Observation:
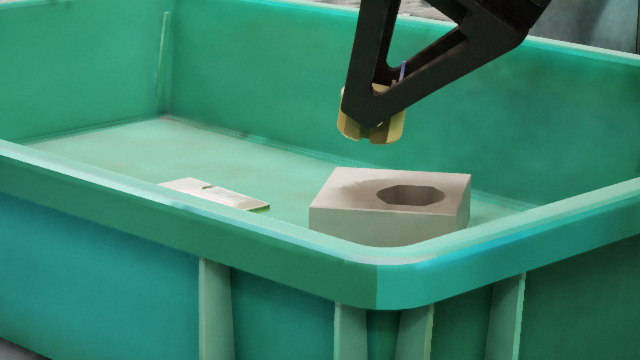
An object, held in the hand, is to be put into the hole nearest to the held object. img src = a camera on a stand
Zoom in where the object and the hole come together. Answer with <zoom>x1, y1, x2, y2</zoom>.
<zoom>220, 30, 460, 270</zoom>
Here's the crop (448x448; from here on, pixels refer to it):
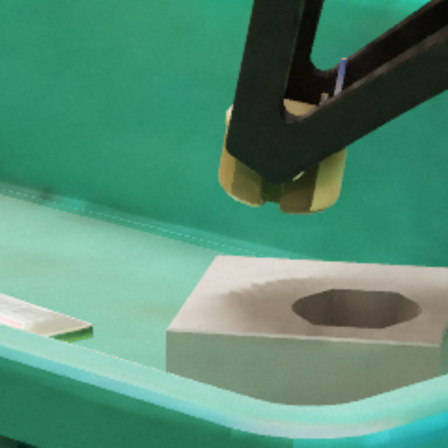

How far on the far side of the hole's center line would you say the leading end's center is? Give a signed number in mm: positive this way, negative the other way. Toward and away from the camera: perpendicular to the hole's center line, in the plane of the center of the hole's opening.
4.1

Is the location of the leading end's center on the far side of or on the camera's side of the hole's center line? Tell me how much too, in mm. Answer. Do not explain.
4.1 mm to the far side

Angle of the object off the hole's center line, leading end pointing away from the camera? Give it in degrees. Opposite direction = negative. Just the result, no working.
5

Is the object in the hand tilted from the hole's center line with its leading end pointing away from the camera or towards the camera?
away

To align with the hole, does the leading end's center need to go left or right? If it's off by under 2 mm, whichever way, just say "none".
right

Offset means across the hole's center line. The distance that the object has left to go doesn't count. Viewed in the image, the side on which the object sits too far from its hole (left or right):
Left

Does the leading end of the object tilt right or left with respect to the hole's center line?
left

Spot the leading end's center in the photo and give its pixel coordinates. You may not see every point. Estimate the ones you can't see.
[276, 196]

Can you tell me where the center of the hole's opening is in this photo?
[356, 308]

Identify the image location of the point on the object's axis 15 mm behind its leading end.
[288, 132]

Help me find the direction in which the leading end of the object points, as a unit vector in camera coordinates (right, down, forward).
[-0.16, 0.92, 0.35]

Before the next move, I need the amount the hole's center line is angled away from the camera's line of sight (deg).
74

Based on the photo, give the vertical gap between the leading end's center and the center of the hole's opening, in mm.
23.7

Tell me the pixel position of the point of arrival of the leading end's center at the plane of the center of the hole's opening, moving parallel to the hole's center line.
[274, 301]
